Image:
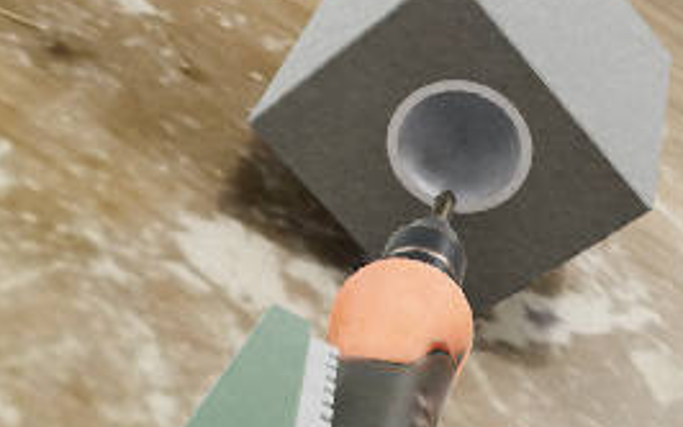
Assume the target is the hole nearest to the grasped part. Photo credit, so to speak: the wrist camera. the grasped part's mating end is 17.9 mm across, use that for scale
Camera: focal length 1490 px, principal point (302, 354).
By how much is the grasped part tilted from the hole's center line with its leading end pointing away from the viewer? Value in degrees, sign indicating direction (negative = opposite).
-1

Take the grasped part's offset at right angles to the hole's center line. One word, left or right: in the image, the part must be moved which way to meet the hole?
left

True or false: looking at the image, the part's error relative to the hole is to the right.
True

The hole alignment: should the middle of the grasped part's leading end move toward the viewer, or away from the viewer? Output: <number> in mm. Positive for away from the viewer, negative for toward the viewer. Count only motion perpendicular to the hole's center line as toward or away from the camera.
+4
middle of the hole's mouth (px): (458, 148)
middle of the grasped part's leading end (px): (449, 191)
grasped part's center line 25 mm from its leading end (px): (415, 286)
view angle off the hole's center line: 28 deg
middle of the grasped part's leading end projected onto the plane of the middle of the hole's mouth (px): (471, 127)
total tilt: 1 deg
